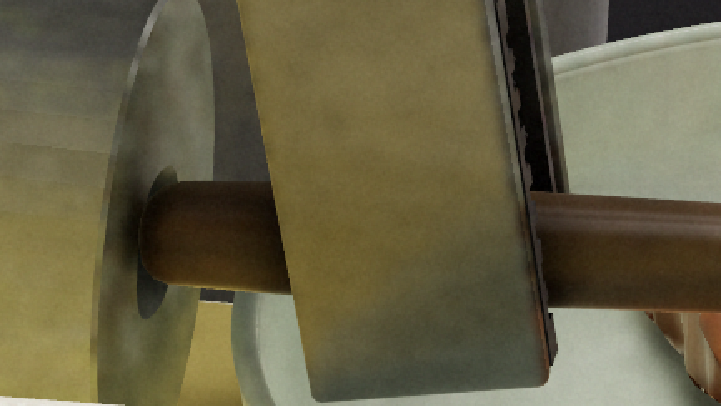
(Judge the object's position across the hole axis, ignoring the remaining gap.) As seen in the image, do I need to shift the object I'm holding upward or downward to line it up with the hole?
downward
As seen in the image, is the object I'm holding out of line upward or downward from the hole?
upward
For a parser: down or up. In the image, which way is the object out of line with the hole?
up
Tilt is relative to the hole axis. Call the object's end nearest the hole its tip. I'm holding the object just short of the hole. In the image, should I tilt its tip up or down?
Up
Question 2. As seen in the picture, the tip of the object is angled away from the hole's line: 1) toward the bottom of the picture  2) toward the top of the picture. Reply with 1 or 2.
1
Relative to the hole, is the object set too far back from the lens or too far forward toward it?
Too far forward toward the lens, 9.5 mm.
